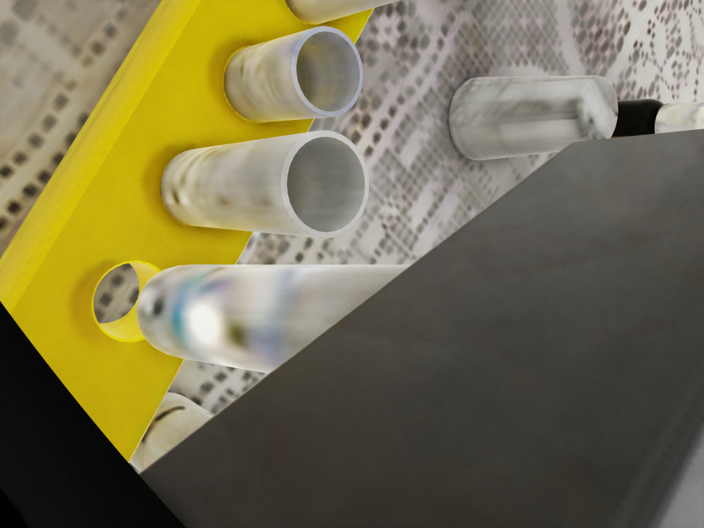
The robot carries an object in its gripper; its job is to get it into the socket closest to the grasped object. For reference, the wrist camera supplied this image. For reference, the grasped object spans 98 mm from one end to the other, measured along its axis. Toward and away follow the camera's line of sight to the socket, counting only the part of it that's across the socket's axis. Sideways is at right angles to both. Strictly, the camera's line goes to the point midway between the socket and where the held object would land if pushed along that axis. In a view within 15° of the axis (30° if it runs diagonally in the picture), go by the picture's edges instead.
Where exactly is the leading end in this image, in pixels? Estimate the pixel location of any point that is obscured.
x=165, y=309

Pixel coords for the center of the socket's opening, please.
x=133, y=301

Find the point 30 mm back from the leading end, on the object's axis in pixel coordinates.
x=281, y=319

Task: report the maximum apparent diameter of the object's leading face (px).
75 px

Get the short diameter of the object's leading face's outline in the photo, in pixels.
64 px

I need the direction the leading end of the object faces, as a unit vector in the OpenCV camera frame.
[-0.75, -0.01, 0.66]

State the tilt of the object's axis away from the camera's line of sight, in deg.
34°

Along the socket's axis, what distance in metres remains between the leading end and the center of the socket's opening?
0.0231 m

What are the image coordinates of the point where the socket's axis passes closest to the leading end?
x=180, y=322

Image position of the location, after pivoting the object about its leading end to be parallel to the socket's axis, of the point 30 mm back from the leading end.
x=249, y=344

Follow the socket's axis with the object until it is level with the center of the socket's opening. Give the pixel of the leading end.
x=119, y=289

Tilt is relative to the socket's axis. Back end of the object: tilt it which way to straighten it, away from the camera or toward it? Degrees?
Toward the camera, 7°

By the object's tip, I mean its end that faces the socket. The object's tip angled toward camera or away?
toward

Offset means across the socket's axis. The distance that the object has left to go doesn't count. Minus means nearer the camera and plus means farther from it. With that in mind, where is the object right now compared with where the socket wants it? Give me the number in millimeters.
-3.8 mm

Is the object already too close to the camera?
Yes

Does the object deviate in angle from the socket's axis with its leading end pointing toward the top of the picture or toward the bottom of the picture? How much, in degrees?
Down, 10°

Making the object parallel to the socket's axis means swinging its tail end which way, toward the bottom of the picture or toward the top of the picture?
Down
